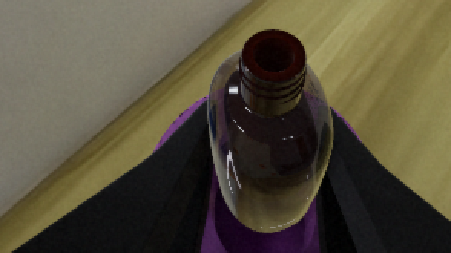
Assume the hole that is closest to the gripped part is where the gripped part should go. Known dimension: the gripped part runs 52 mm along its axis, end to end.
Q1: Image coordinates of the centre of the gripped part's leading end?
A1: (264, 168)
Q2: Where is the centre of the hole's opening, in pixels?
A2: (261, 192)
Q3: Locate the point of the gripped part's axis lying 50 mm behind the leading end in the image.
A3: (273, 61)
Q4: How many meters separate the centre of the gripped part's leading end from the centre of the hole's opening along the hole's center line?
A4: Can't tell exactly when looking along the axis: probably 0.0020 to 0.0160 m. A look from the side would settle it.
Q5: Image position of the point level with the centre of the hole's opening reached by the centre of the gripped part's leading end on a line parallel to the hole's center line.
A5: (263, 176)
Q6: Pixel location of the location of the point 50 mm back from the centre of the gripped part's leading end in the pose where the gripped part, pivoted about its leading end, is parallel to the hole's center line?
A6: (274, 88)
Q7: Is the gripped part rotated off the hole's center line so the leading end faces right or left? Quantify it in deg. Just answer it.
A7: 0 degrees
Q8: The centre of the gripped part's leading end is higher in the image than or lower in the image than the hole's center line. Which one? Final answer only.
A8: higher
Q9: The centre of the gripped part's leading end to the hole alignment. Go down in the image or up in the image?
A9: down
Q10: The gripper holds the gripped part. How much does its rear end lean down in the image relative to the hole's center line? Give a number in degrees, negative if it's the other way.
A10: -6
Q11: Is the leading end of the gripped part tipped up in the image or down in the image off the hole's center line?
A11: down
